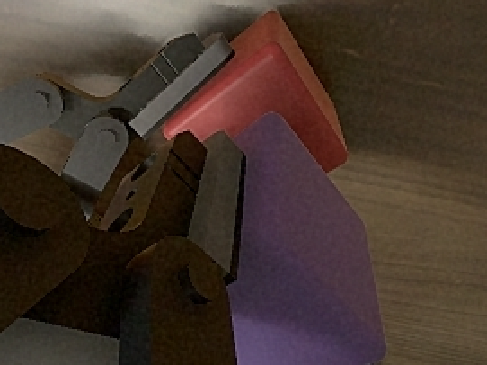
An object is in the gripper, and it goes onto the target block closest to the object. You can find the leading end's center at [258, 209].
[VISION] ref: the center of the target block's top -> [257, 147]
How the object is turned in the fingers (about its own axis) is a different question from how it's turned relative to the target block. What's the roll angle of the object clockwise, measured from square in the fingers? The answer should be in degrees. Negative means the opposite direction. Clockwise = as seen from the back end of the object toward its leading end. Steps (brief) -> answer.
Across its leading end, its midline runs from [203, 241] to [325, 170]
Square in the fingers, that would run from [203, 241] to [326, 171]
So it's rolled about 1° anticlockwise
=> -1

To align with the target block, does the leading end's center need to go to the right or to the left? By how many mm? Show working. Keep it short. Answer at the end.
Leading end at [258, 209], target block at [257, 147]
Gap along the axis ≈ 22.3 mm
Pushed straight on, it lands at [260, 167]
Its miss has a component of 3.6 px to the right
Scale that way ≈ 3.33 px/mm
Offset = 3.6 / 3.33 = 1.1 mm
=> 1.1 mm left

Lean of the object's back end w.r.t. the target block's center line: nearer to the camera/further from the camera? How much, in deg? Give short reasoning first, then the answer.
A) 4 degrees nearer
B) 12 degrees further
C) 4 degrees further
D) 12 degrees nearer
If it were straight, the object would be seen about 35° from end-on
It's seen about 39° from end-on
Its back end leans 39 - 35 = 4° further from the camera, so its leading end points nearer to the camera
=> C

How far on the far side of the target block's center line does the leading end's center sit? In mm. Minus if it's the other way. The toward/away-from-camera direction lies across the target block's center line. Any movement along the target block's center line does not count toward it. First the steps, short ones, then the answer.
Leading end at [258, 209], target block at [257, 147]
Gap along the axis ≈ 22.3 mm
Pushed straight on, it lands at [260, 167]
Its miss has a component of 19.4 px further from the camera
Scale that way ≈ 3.03 px/mm
Offset = 19.4 / 3.03 = 6.4 mm
=> 6.4

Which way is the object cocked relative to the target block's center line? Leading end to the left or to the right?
Right

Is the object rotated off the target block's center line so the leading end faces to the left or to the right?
Right
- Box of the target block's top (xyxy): [160, 42, 351, 224]
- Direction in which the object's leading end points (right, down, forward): [0.09, -0.71, 0.69]
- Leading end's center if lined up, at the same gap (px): [255, 188]
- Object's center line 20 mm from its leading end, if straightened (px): [257, 260]
